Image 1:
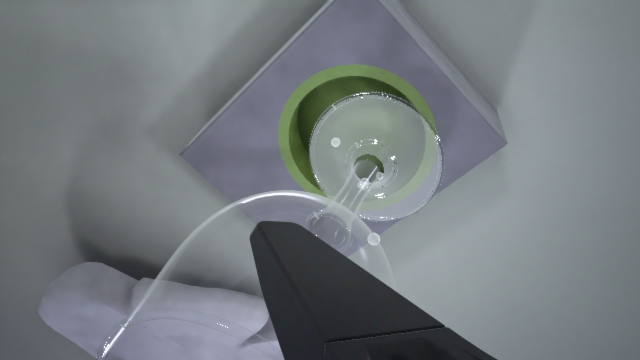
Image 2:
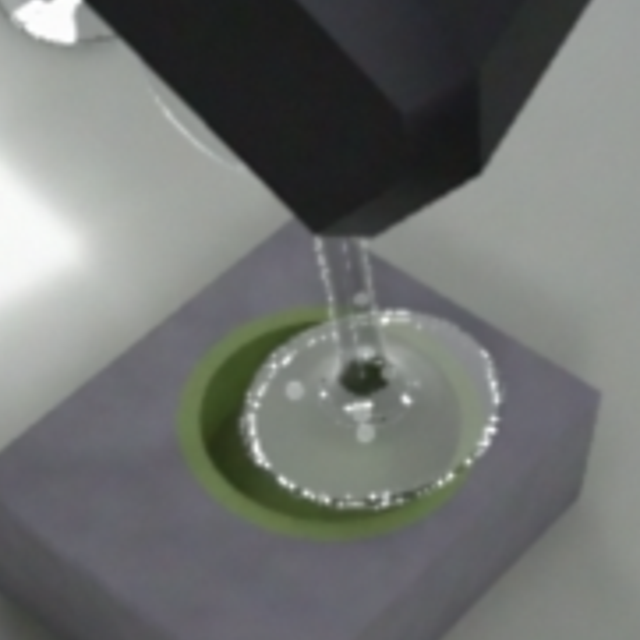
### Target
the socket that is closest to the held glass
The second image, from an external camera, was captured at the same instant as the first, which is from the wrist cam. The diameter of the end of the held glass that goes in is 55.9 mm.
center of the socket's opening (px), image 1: (355, 142)
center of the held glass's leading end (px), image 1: (375, 158)
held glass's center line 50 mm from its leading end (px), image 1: (341, 212)
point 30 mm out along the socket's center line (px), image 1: (347, 176)
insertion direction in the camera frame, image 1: [0.16, -0.47, 0.87]
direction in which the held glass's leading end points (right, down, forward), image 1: [0.31, -0.38, 0.87]
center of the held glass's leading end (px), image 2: (372, 412)
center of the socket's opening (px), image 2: (330, 416)
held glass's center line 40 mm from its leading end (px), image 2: (346, 269)
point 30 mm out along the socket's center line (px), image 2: (332, 320)
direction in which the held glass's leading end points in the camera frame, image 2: [0.14, 0.63, 0.76]
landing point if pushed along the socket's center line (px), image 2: (371, 429)
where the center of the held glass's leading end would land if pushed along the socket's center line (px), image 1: (375, 152)
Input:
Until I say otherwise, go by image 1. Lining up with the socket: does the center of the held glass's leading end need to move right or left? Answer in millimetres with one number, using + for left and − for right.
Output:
+9.0
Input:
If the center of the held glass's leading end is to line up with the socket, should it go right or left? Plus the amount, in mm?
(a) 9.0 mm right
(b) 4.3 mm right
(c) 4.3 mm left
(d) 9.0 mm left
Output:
d
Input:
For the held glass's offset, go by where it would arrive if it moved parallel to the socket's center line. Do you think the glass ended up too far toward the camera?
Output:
No
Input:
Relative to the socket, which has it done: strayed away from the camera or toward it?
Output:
away
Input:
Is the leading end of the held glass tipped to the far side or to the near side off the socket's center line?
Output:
far side
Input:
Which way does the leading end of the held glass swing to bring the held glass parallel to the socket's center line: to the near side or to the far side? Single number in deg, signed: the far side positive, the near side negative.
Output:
-3
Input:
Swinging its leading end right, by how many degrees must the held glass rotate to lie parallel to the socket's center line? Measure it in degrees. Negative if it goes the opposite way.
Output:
-9
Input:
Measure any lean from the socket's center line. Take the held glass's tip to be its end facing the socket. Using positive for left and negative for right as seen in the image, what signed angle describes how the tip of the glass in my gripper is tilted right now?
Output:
-9°
